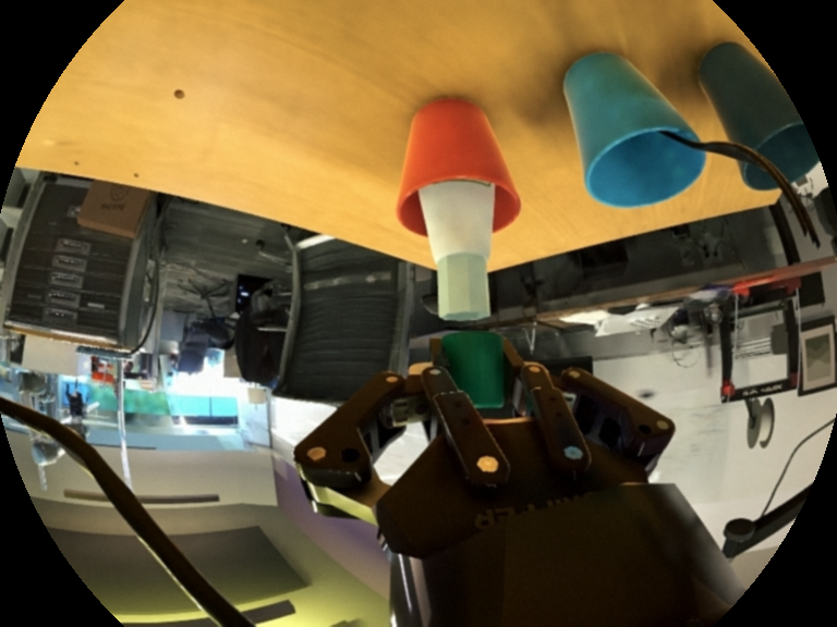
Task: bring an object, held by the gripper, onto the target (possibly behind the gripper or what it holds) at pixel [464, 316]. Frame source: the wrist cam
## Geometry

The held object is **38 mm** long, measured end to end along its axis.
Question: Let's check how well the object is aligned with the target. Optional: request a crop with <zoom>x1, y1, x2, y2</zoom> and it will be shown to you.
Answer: <zoom>410, 290, 540, 420</zoom>
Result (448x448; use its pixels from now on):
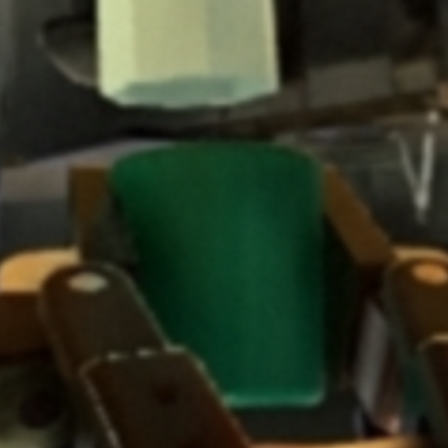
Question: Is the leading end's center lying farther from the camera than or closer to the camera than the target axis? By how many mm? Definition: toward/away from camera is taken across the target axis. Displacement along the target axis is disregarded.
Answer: Hard to tell from this view: probably between 13.0 mm closer and 2.0 mm farther. A closer look or another angle would help.
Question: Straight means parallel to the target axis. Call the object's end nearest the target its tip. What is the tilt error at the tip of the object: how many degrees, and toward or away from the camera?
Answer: 7° away from the camera
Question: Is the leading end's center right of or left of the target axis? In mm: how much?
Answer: Right, 3.5 mm
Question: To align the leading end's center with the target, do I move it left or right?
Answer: Left
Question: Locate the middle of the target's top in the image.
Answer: (190, 92)
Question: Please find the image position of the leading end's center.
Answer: (215, 164)
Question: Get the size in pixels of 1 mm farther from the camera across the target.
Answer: 1.1
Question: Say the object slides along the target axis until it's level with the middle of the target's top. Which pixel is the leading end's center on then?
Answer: (212, 90)
